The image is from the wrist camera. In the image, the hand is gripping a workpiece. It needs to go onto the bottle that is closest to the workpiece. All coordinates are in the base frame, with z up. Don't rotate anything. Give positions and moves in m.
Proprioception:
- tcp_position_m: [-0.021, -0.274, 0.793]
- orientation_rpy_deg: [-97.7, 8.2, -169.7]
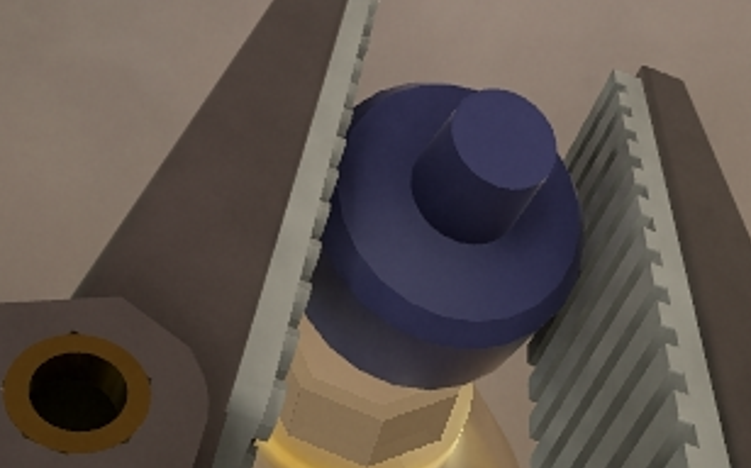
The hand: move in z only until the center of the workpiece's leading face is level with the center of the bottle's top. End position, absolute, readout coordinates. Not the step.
[-0.021, -0.274, 0.787]
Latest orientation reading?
[-97.7, 8.2, -169.7]
